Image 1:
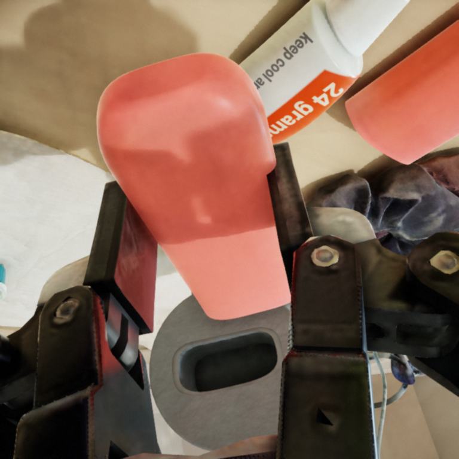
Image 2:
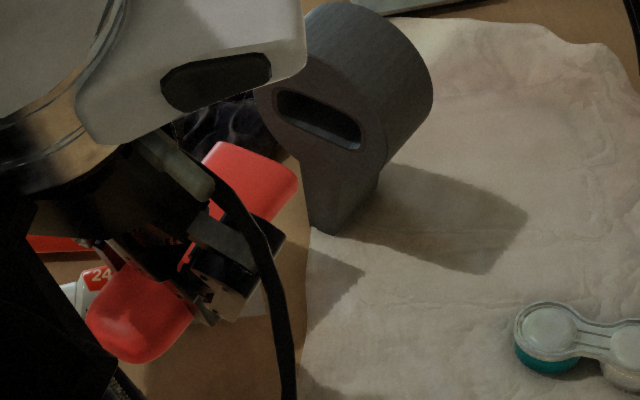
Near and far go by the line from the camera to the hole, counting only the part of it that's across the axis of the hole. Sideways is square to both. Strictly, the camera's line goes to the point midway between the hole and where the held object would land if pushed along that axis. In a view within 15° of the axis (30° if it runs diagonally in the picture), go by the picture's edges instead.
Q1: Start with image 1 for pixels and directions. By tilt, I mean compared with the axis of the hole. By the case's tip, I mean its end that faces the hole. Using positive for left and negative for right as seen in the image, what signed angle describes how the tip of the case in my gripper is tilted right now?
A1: -2.5°

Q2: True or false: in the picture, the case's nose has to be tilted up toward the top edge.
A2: True

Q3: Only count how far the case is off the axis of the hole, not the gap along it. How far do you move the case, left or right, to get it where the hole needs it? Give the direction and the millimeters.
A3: 14 mm left

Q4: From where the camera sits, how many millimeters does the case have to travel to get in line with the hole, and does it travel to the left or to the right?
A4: 14 mm, to the left

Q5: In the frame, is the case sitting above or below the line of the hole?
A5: Above
